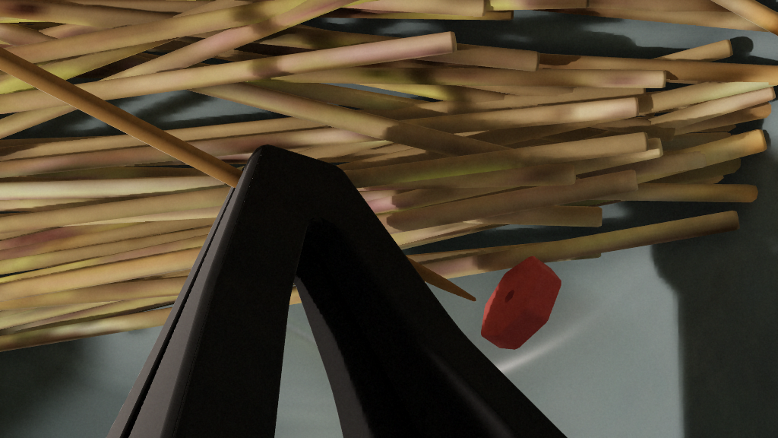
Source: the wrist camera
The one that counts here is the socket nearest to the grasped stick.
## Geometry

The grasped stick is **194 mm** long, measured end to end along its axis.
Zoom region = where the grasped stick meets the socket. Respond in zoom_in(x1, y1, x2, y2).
zoom_in(400, 230, 540, 370)
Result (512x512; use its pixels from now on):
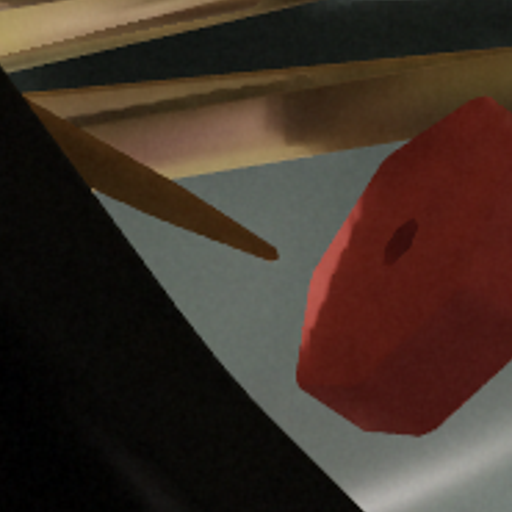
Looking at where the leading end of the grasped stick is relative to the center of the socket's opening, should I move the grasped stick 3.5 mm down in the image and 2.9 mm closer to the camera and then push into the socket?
No. That move goes the wrong way. Tilt the grasped stick's back end 6 degrees up in the image and 6 degrees farther from the camera, pivoting on its leading end. Move the grasped stick 3.5 mm up in the image and 2.9 mm closer to the camera. Then guide it straight in.
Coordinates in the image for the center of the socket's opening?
(400, 242)
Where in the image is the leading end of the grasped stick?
(279, 258)
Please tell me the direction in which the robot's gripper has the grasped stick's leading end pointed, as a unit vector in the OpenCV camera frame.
[0.83, 0.44, 0.34]
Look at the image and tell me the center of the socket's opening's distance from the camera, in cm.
14.5 cm
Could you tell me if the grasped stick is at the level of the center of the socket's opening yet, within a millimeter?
no
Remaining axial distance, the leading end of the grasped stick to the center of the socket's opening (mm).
3.0 mm
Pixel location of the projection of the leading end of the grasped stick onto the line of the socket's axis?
(345, 204)
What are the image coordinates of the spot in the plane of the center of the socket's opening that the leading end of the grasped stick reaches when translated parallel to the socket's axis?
(333, 294)
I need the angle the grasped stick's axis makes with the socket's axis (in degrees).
9
